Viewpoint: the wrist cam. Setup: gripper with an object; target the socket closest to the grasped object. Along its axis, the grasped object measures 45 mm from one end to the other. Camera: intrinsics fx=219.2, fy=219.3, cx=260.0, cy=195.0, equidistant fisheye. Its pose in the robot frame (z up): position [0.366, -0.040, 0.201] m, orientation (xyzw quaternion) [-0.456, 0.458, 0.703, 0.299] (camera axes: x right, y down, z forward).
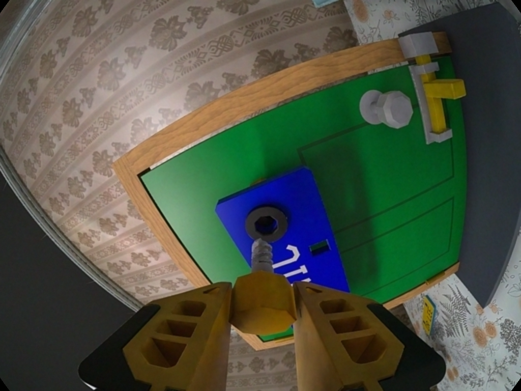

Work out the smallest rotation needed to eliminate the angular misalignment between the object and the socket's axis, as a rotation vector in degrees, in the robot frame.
[2, 0, 6]

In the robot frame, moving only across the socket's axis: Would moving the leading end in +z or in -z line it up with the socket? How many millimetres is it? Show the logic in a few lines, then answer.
Move right ≈ 2.7 mm, along [-0.38, 0.00, -0.92]
Move away from the camera ≈ -3.2 mm, along [-0.92, 0.00, 0.38]
z: 2.7 × -0.92 + -3.2 × 0.38 = -3.7 mm
Answer: 3.7 mm -z

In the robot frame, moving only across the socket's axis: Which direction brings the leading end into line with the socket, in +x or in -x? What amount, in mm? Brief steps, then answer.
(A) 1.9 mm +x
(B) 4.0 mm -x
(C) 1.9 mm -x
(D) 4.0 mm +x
Move right ≈ 2.7 mm, along [-0.38, 0.00, -0.92]
Move away from the camera ≈ -3.2 mm, along [-0.92, 0.00, 0.38]
x: 2.7 × -0.38 + -3.2 × -0.92 = 1.9 mm
Answer: A

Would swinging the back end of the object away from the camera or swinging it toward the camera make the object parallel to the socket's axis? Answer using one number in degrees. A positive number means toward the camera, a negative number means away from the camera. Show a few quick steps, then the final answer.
Leading end at (261, 244)
30 mm back along its center line: (262, 292)
If it were straight, that would be at (262, 287)
The difference has a component of 5.0 px away from the camera
At about 1.57 px/mm, that's 5.0 / 1.57 = 3.2 mm
Its back end leans asin(3.2 / 30) = 6° that way, so its leading end points toward the camera
Answer: 6

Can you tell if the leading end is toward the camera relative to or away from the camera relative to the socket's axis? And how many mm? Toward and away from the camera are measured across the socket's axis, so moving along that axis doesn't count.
3.2 mm away

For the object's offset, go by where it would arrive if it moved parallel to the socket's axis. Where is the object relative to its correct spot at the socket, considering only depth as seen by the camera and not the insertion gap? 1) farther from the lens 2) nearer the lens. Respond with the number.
1
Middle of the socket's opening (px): (266, 226)
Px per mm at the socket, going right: 1.8
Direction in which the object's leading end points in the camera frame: [0.00, -0.50, 0.87]
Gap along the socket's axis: 12.9 mm
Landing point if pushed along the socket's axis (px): (261, 230)
